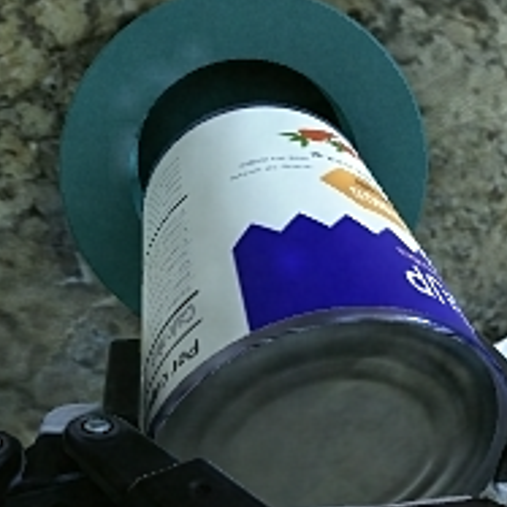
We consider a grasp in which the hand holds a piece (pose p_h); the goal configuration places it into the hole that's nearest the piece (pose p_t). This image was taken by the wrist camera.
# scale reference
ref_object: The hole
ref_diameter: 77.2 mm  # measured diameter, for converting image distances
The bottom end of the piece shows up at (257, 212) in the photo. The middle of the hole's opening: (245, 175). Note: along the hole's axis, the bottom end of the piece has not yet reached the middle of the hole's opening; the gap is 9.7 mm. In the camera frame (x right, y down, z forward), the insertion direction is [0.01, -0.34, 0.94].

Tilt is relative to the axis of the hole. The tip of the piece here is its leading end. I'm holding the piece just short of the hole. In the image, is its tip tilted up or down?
Up
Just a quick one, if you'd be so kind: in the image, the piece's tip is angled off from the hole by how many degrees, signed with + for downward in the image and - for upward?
-11.8°
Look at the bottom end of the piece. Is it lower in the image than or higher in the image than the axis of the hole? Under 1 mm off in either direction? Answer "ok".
lower
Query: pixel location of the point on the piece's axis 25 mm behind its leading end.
(269, 250)
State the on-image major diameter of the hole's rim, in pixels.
230 px
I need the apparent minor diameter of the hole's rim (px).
224 px
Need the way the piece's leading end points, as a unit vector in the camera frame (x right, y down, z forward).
[-0.07, -0.52, 0.85]
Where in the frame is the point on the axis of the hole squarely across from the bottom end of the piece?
(246, 181)
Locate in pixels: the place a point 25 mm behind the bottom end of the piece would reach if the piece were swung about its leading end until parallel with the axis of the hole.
(263, 234)
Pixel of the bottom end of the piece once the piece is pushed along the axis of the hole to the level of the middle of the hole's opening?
(256, 204)
